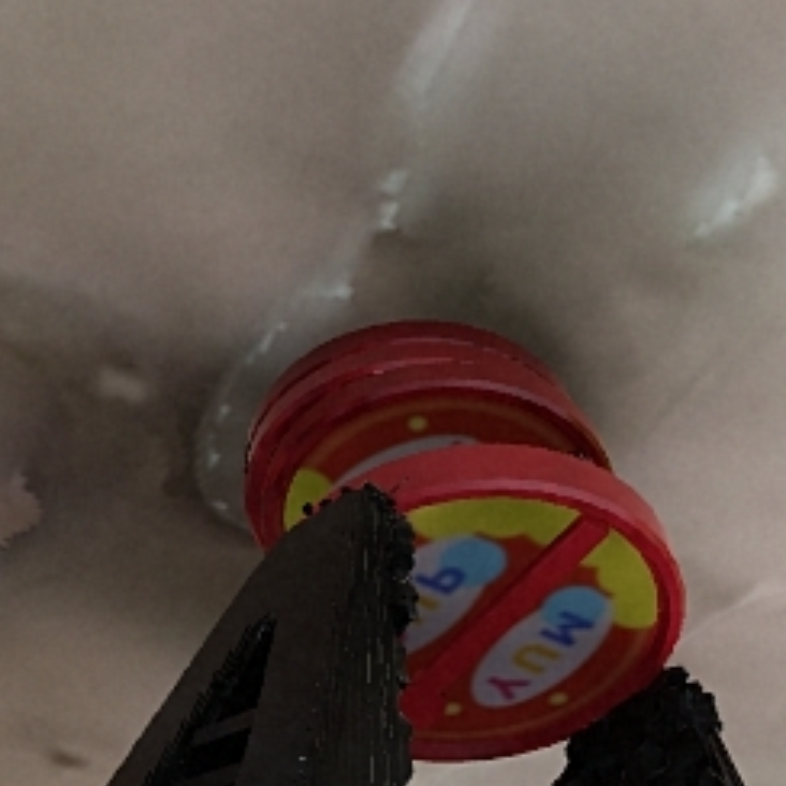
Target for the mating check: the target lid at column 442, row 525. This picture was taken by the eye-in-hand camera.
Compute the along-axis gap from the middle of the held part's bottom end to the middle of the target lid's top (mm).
17.2 mm
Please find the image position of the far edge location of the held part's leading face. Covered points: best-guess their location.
x=484, y=721
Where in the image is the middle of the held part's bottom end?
x=472, y=600
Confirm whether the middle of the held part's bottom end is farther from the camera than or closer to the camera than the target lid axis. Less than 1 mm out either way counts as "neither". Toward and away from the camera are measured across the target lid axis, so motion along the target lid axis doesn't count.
closer
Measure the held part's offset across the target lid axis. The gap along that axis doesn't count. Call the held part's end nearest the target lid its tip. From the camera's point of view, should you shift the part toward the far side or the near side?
The far side
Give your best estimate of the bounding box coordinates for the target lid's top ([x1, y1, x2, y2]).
[260, 382, 616, 639]
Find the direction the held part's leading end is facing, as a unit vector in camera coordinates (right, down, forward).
[-0.10, -0.58, 0.81]
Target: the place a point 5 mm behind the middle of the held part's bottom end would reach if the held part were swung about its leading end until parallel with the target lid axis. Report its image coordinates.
x=476, y=633
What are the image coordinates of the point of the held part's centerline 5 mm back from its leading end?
x=477, y=632
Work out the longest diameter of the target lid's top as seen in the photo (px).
358 px
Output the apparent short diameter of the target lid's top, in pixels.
254 px
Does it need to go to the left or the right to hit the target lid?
left
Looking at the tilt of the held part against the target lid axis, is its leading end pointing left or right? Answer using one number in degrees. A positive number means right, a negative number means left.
-0.1
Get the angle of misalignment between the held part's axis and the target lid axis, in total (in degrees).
0.9 deg
